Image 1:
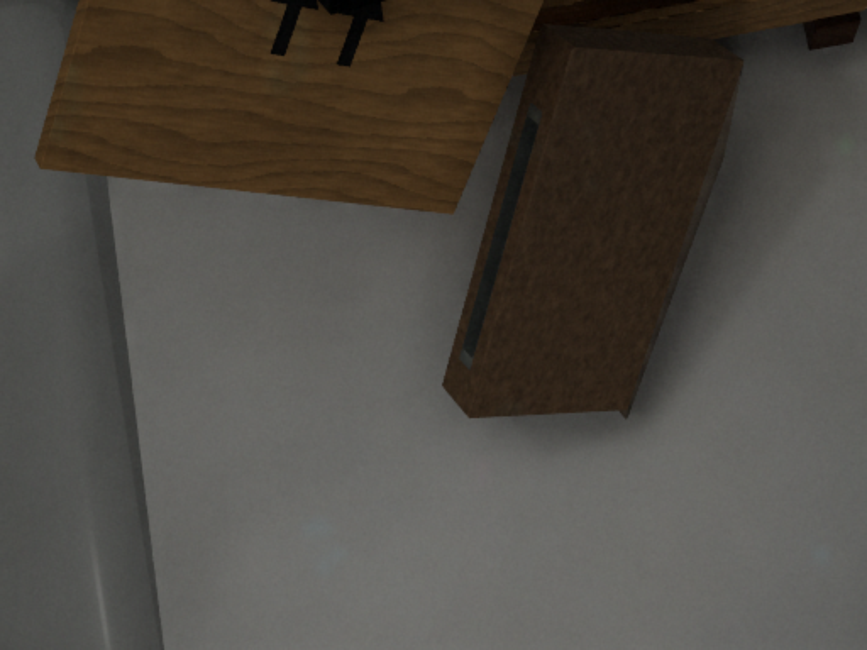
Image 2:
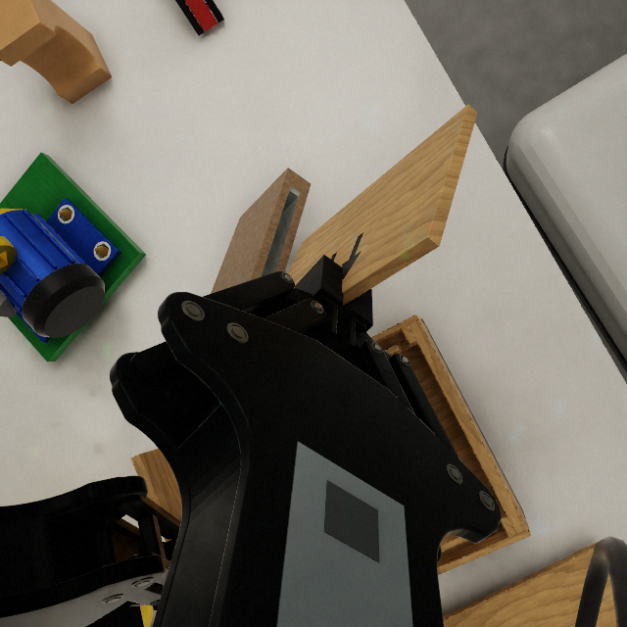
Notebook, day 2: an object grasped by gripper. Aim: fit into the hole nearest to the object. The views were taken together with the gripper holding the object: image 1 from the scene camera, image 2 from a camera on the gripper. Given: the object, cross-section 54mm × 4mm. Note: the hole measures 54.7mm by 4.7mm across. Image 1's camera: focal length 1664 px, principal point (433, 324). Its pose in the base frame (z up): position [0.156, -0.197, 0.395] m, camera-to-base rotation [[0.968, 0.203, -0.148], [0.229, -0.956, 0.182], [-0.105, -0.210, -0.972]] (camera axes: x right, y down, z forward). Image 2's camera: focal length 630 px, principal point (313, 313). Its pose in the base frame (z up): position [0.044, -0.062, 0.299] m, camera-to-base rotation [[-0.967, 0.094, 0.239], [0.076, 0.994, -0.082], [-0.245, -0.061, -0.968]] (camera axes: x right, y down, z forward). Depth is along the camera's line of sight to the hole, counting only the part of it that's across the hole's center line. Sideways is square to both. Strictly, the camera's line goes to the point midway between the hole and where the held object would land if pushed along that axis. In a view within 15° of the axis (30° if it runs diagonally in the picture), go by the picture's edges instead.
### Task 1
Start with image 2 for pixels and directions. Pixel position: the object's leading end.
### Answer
(283, 295)
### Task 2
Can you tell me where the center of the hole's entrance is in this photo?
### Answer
(279, 238)
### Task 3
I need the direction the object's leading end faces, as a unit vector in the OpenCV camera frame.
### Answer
[-0.53, 0.34, 0.77]
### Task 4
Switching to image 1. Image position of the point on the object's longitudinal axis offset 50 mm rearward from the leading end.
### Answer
(279, 61)
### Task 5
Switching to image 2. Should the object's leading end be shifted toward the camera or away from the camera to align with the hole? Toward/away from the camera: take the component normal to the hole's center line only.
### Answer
away
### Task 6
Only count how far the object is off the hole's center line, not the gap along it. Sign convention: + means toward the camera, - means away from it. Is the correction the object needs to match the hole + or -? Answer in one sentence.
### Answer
The correction is -.
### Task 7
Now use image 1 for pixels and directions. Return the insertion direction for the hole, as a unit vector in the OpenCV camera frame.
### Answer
[0.87, -0.02, 0.49]
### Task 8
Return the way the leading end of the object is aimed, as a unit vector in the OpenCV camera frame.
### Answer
[0.83, 0.05, 0.55]
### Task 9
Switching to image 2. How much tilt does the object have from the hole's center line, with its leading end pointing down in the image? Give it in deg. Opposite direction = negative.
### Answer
-1
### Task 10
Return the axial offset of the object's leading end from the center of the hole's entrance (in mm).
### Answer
5.7 mm
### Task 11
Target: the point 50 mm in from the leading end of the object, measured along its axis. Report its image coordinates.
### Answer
(363, 236)
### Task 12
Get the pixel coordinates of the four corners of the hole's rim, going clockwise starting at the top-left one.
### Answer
(289, 190), (298, 196), (268, 292), (258, 286)
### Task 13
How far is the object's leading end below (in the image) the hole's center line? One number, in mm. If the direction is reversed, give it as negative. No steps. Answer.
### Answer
17.5
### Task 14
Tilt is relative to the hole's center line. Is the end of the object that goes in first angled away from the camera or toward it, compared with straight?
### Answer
away
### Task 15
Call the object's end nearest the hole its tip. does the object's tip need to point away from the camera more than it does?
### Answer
no
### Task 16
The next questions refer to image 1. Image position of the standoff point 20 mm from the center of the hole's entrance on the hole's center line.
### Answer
(415, 240)
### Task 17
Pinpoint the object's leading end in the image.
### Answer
(497, 96)
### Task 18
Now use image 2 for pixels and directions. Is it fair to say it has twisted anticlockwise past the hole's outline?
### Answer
No
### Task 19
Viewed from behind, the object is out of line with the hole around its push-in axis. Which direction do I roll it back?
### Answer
Counterclockwise
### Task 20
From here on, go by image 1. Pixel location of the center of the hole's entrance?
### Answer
(499, 240)
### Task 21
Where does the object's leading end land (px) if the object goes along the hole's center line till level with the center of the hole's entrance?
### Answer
(521, 97)
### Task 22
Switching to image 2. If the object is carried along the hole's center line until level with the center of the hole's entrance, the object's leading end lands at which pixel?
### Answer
(274, 302)
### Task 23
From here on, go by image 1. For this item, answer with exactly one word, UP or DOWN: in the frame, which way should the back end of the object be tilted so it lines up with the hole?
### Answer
DOWN
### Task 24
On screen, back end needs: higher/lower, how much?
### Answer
Lower, 5°
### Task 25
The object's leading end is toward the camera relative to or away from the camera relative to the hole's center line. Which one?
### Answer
toward
